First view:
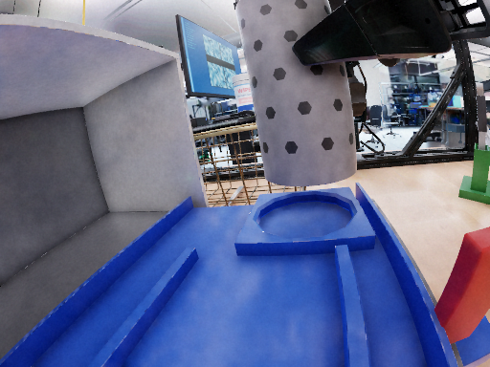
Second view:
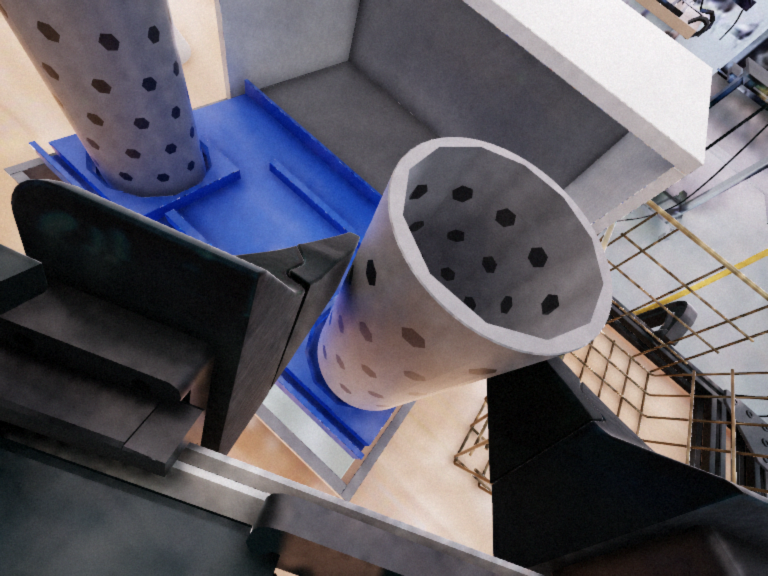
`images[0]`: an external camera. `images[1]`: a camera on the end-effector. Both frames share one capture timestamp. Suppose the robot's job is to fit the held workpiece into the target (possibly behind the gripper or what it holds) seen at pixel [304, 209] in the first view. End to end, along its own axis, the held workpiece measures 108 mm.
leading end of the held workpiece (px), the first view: x=310, y=171
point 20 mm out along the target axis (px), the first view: x=302, y=180
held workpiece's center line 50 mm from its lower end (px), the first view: x=300, y=89
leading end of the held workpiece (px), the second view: x=373, y=351
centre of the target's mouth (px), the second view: x=363, y=350
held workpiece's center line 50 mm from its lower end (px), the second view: x=410, y=318
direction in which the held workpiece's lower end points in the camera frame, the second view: [-0.31, 0.43, 0.84]
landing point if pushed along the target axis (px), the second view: x=361, y=362
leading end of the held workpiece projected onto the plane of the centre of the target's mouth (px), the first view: x=313, y=206

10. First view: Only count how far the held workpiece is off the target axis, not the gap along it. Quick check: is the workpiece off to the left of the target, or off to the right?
It's off to the right.

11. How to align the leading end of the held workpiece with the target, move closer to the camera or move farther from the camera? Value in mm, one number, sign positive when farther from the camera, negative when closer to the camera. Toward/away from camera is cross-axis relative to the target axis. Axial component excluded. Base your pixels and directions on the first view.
-4.0

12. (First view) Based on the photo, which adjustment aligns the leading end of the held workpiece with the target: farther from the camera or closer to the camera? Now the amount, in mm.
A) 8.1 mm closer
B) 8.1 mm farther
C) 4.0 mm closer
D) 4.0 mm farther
C

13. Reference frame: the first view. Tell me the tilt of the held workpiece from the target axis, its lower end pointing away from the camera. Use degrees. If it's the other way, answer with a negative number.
0

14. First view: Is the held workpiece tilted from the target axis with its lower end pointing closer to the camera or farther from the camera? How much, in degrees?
0 degrees
